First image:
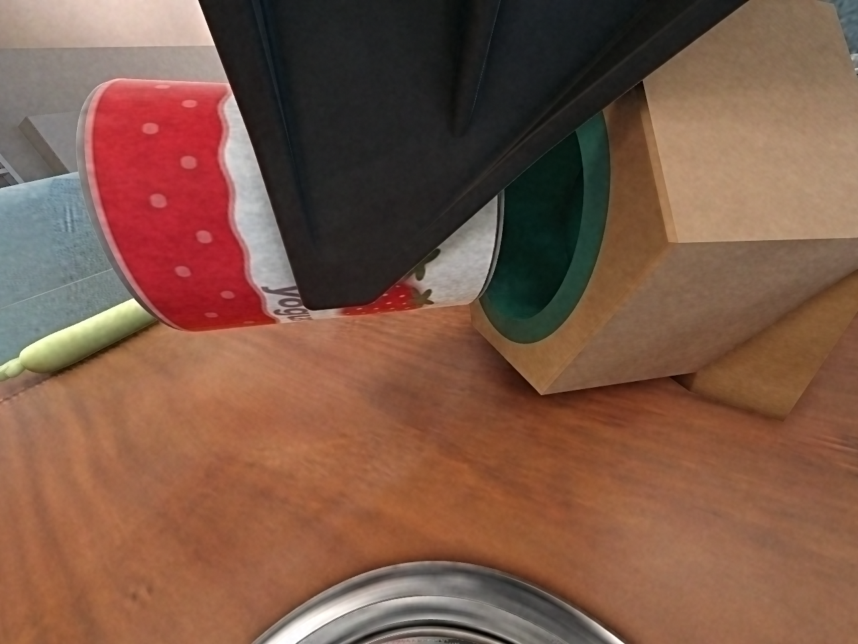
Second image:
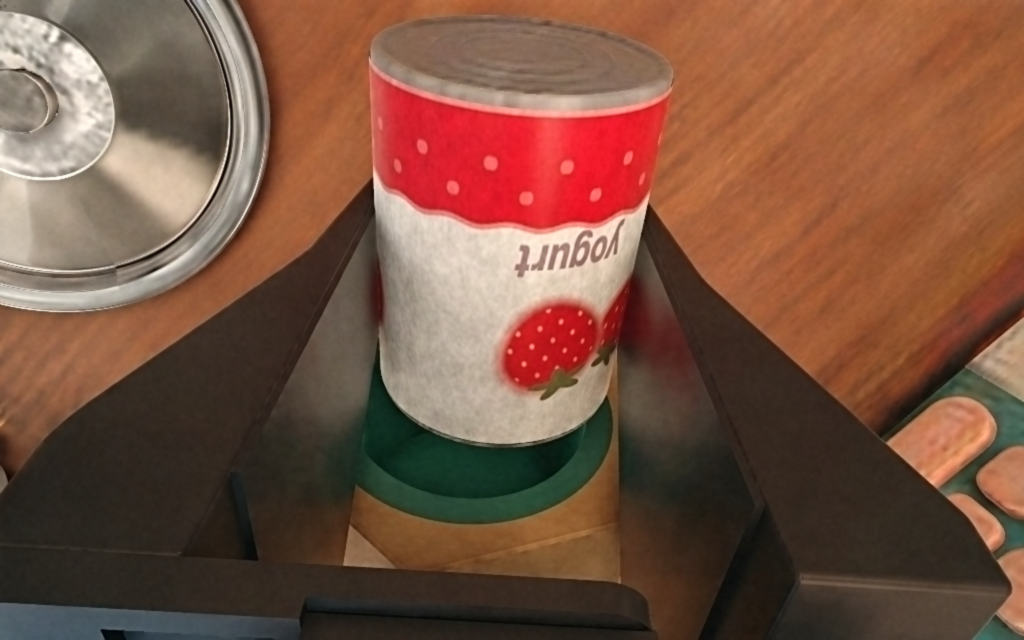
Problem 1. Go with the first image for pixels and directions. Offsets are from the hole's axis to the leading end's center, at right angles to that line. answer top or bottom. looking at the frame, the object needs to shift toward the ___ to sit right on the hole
bottom

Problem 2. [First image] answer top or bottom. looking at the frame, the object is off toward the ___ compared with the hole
top

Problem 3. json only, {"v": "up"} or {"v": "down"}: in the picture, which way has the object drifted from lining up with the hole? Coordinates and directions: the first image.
{"v": "up"}

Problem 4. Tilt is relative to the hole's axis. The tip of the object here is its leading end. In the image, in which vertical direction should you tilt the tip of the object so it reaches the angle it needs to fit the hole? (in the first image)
Down

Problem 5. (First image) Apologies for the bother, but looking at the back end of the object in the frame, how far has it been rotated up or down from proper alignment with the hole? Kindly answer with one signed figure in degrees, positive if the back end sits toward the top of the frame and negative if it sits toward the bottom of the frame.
-2°

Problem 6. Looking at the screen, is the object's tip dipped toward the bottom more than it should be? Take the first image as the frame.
No

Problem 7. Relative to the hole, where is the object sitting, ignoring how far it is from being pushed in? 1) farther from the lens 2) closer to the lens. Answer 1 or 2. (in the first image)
1

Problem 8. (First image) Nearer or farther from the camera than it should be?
farther
